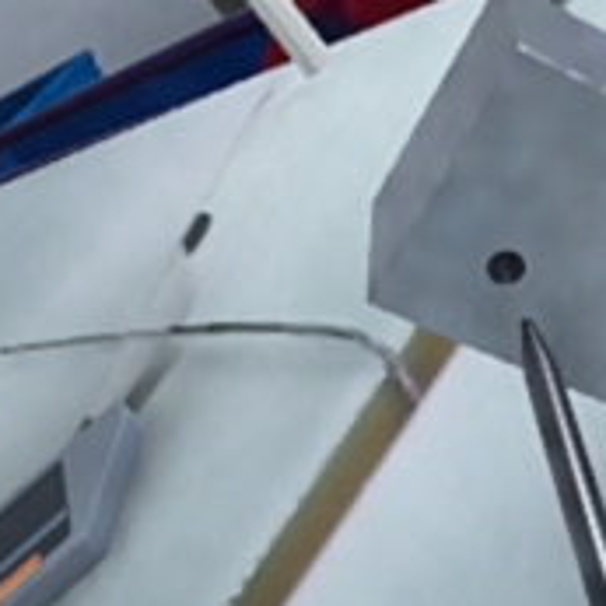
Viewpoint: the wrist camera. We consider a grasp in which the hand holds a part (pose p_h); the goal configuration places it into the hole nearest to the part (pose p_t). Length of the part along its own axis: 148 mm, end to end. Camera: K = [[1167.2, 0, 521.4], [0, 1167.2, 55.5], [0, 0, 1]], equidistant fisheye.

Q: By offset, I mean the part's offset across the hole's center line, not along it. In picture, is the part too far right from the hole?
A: Yes

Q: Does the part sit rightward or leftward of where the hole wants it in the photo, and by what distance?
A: Rightward, 1.6 mm

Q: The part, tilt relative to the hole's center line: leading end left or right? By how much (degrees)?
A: left, 4°

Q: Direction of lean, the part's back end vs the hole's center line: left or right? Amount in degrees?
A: right, 4°

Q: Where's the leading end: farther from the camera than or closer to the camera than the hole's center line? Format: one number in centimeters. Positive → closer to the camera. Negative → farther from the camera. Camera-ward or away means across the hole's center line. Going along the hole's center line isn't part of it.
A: -0.80

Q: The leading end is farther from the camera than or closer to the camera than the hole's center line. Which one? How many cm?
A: farther, 0.80 cm

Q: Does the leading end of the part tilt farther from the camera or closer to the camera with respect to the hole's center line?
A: closer

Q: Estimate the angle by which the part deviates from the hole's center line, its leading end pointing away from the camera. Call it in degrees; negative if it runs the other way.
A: -3

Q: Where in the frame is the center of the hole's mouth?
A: [506, 267]

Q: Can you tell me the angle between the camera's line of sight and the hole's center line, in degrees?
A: 30°

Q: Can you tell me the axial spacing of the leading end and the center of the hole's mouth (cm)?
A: 0.22 cm

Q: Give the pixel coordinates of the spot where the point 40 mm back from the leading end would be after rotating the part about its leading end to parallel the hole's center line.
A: [559, 515]

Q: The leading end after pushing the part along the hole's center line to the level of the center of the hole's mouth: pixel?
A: [525, 314]
